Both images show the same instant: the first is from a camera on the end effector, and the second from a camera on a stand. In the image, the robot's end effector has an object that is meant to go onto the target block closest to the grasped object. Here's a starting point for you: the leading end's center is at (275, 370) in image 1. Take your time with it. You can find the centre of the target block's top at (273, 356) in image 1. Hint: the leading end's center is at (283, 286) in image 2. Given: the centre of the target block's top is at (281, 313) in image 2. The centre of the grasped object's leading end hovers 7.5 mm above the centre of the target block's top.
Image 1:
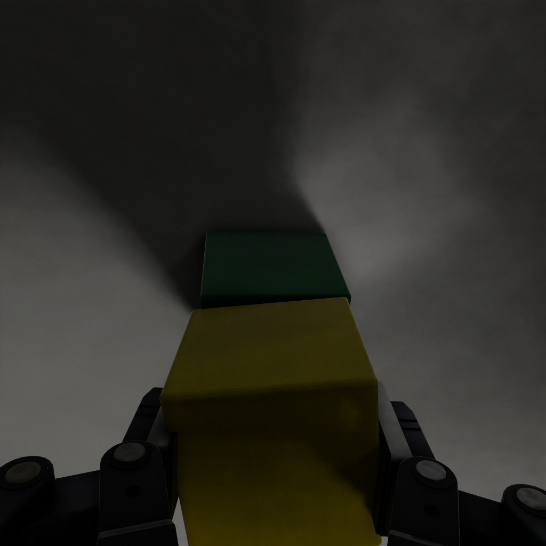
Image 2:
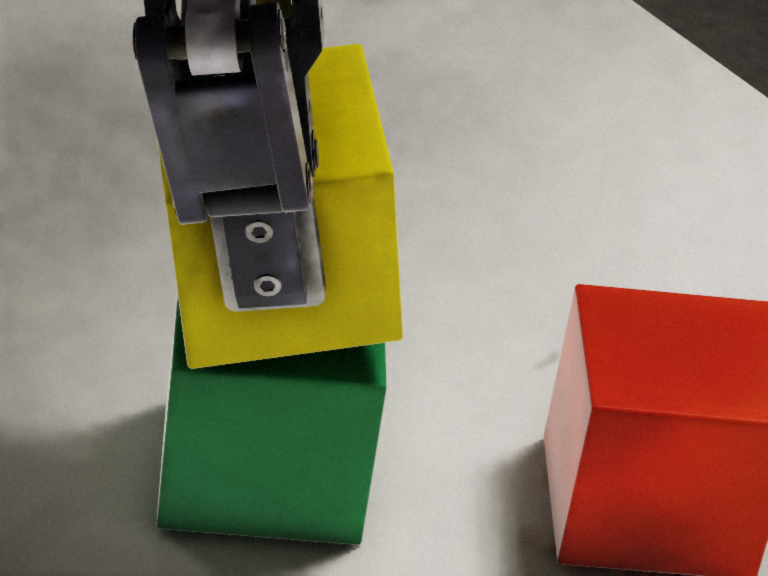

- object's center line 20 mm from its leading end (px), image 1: (276, 405)
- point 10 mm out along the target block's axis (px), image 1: (275, 375)
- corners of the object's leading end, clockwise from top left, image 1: (191, 308), (346, 295), (352, 426), (212, 437)
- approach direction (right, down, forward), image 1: [-0.08, -0.49, 0.87]
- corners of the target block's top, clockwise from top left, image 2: (180, 242), (383, 261), (388, 387), (170, 368)
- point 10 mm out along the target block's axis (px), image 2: (285, 278)
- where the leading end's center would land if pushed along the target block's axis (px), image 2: (280, 312)
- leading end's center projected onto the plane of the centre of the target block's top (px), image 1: (274, 355)

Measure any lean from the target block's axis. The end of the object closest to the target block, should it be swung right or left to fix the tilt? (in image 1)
It should be swung left.

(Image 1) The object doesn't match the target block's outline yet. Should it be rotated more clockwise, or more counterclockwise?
It should be rotated more clockwise.

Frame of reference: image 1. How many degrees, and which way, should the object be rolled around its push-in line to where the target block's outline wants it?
8° clockwise.

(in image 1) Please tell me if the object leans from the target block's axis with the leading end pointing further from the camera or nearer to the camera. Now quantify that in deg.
further, 11 degrees

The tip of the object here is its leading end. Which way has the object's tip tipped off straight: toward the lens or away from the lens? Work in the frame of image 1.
Away from the lens, by 11°.

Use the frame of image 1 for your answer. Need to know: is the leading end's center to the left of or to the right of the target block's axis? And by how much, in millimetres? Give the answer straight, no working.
right, 0.3 mm
